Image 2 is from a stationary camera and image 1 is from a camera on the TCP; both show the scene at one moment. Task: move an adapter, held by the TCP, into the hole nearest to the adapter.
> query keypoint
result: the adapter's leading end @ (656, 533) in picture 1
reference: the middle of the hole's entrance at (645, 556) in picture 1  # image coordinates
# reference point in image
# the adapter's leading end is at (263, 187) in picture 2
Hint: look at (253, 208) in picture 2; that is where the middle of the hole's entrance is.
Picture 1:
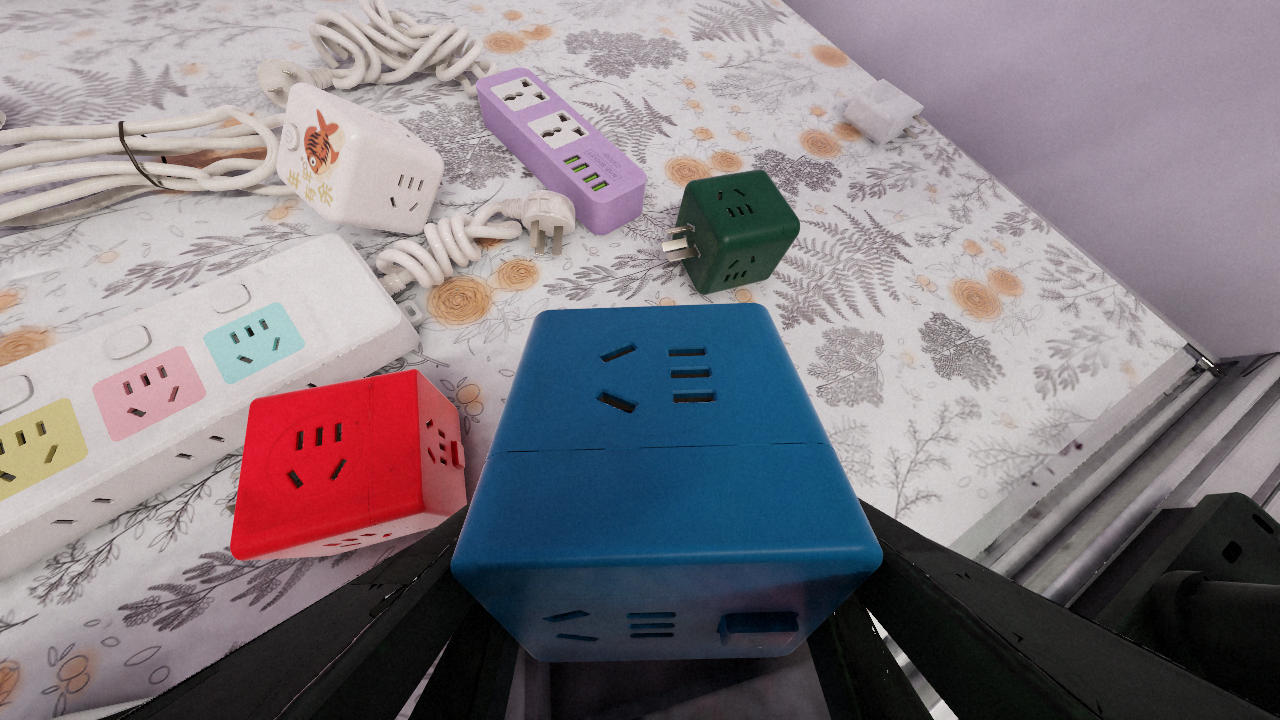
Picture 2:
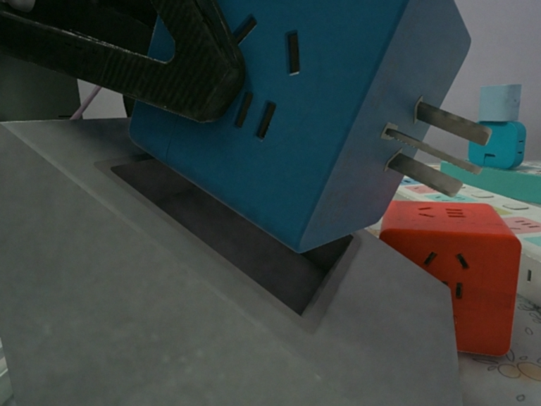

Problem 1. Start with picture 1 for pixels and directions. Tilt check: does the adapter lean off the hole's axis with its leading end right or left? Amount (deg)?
0 deg
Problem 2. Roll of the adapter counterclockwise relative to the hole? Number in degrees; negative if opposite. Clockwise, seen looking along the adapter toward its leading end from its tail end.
-13
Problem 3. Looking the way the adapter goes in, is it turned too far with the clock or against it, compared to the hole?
With it
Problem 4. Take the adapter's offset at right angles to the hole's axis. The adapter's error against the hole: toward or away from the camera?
Away
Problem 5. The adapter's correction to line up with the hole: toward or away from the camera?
Toward
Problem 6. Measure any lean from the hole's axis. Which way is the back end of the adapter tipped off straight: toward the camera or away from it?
The back end is tipped toward the camera.
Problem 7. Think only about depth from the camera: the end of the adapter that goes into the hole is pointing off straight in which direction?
Away from the camera
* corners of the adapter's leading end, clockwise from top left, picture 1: (572, 451), (733, 446), (784, 658), (542, 663)
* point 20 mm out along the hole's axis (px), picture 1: (643, 515)
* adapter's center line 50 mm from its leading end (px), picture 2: (332, 15)
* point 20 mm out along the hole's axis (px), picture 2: (284, 156)
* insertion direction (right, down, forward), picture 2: [-0.48, 0.79, 0.39]
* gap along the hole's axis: 9.5 mm
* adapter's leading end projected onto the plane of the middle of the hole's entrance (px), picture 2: (249, 212)
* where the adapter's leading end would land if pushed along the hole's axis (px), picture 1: (657, 552)
